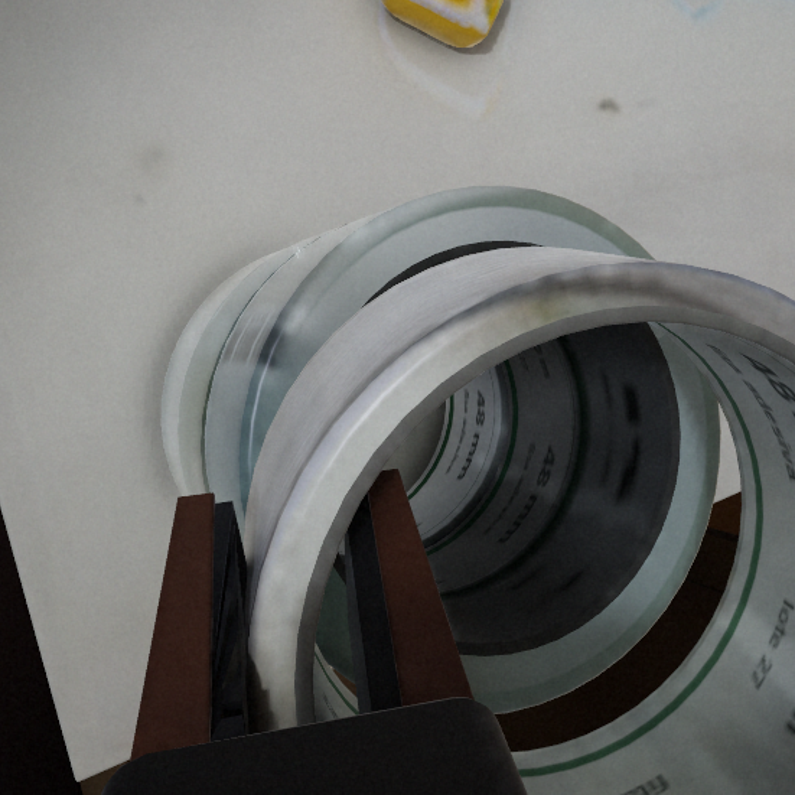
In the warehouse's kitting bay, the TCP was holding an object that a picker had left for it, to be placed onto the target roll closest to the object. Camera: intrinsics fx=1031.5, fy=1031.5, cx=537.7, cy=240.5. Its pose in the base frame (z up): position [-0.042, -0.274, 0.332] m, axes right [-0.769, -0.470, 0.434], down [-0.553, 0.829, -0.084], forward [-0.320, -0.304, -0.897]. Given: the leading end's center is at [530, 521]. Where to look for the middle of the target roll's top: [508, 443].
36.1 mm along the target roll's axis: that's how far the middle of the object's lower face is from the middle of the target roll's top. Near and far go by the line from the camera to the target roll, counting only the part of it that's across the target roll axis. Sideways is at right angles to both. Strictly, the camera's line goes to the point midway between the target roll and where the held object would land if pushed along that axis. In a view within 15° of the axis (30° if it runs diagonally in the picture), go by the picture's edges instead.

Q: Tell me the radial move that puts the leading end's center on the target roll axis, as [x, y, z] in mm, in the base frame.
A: [-5.9, -13.8, 0.0]
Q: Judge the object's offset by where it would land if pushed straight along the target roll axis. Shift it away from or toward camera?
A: Away
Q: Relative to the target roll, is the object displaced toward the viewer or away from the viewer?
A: Toward the viewer
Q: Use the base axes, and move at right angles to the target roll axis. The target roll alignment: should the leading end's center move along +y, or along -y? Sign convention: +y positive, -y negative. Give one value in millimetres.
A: -13.8
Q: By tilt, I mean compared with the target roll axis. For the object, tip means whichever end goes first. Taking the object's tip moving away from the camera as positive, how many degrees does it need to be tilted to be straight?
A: -7°
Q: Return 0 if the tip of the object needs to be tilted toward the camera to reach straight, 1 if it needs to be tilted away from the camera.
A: 0
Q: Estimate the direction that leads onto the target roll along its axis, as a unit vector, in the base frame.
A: [0.00, 0.00, -1.00]
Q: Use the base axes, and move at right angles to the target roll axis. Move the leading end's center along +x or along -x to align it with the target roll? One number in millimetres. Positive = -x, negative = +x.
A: +5.9
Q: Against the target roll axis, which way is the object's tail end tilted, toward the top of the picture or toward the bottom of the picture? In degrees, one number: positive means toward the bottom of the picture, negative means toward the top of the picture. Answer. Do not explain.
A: +10
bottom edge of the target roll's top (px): [430, 715]
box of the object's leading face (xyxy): [243, 245, 777, 793]
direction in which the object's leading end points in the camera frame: [-0.28, -0.04, 0.96]
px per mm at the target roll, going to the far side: 4.5
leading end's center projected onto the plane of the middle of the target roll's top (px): [451, 491]
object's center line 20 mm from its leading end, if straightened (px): [589, 543]
